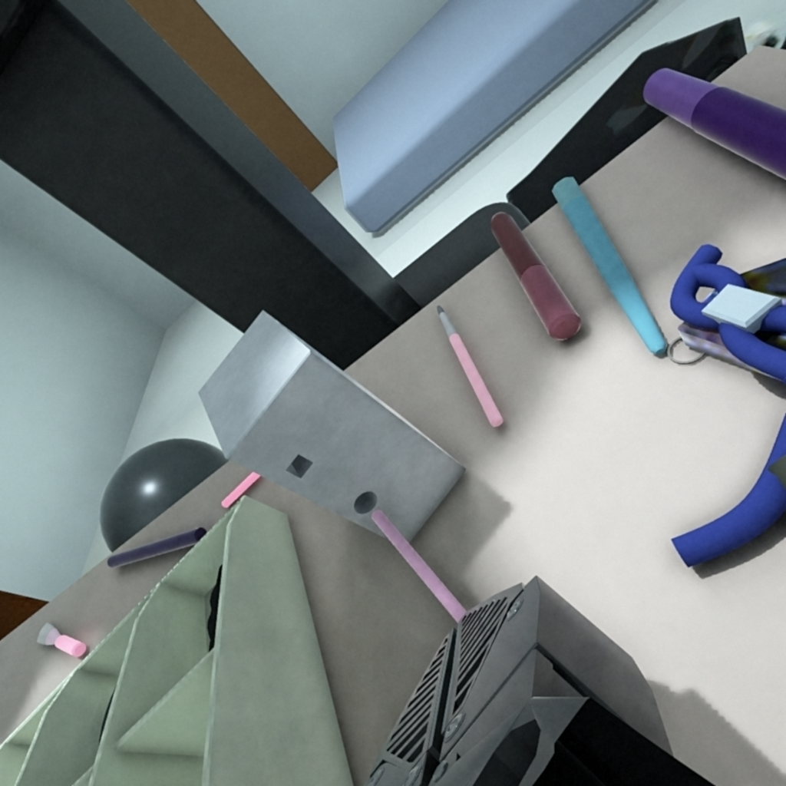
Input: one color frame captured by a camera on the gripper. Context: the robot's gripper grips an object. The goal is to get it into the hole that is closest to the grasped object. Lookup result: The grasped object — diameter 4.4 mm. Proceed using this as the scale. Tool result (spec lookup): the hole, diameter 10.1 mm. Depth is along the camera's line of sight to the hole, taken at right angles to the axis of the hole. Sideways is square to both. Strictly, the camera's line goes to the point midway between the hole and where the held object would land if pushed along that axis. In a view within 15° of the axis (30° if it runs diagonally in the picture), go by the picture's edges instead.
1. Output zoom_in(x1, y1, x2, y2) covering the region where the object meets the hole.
zoom_in(330, 470, 440, 580)
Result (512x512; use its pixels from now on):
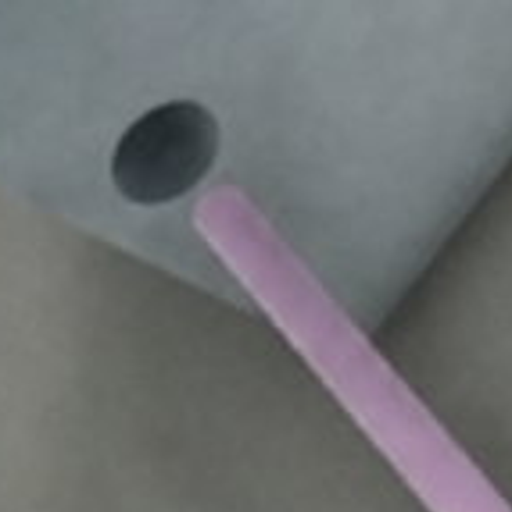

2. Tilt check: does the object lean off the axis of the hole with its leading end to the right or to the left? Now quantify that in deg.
1 degree left

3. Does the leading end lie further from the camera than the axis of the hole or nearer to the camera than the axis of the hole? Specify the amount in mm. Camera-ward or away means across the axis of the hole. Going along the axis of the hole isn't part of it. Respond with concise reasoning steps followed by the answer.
Leading end at (210, 199), hole at (166, 153)
Gap along the axis ≈ 6.8 mm
Pushed straight in, it lands at (174, 154)
Its miss has a component of 6.5 px further from the camera
Scale that way ≈ 8.71 px/mm
Offset = 6.5 / 8.71 = 0.7 mm
Answer: 0.7 mm further

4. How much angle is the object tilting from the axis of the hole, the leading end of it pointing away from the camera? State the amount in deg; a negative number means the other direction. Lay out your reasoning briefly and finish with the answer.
Leading end at (210, 199)
30 mm back along its center line: (445, 478)
If it were straight, that would be at (399, 436)
The difference has a component of 77.8 px further from the camera
At about 8.72 px/mm, that's 77.8 / 8.72 = 8.9 mm
Its back end leans asin(8.9 / 30) = 17° that way, so its leading end points nearer to the camera
Answer: -17
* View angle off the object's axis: 62 degrees
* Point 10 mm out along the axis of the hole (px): (220, 220)
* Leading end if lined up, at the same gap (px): (202, 197)
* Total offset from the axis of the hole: 0.8 mm
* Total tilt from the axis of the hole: 17 degrees
